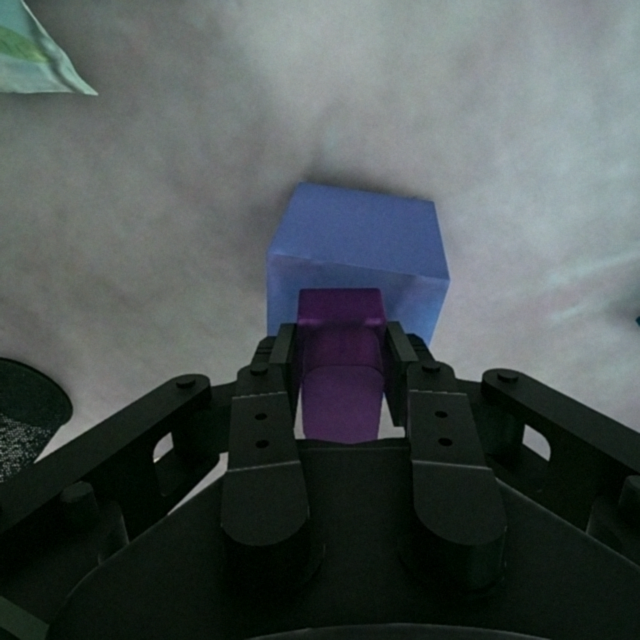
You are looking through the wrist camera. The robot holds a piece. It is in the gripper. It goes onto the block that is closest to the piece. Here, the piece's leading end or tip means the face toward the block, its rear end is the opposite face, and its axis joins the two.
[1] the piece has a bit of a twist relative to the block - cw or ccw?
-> ccw

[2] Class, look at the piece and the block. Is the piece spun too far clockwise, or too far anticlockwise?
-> anticlockwise

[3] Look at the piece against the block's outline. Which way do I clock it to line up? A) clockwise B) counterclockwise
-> A

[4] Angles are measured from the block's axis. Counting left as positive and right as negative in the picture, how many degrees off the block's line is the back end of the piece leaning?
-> -7°

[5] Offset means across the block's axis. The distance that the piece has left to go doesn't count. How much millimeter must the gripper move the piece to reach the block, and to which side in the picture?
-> 2.6 mm to the right

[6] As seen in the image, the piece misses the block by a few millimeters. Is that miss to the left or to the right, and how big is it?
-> To the left, 2.6 mm

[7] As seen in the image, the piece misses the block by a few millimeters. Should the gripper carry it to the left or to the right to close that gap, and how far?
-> To the right, 2.6 mm

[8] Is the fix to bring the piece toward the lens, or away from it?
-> Toward the lens, 4.1 mm.
